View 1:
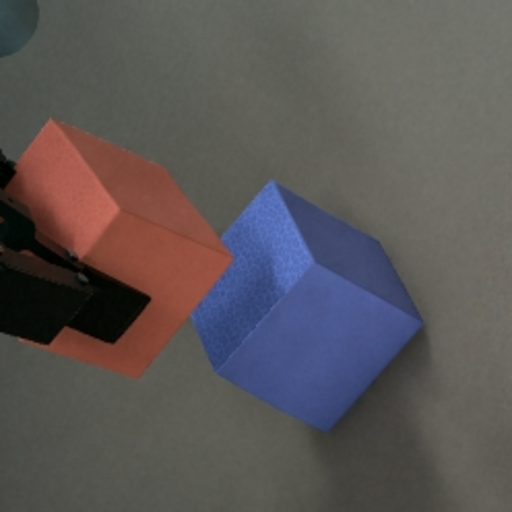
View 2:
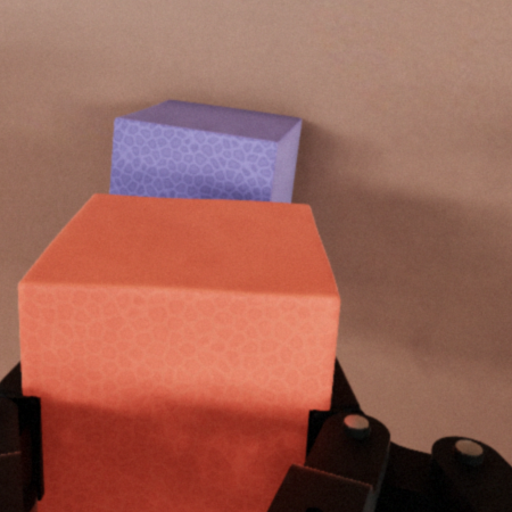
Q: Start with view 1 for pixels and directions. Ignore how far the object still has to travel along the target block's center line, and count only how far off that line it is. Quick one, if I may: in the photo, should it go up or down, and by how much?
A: Up, 16.6 mm
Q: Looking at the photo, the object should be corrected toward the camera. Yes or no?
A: No
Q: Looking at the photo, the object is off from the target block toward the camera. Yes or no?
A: Yes
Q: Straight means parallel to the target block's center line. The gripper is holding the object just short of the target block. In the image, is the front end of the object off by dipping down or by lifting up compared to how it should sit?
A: up
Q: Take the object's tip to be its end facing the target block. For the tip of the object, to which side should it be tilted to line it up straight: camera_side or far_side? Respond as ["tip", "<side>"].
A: ["tip", "camera_side"]
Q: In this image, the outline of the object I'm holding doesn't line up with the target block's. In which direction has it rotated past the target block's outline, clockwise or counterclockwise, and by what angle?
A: Counterclockwise, 3.6°.
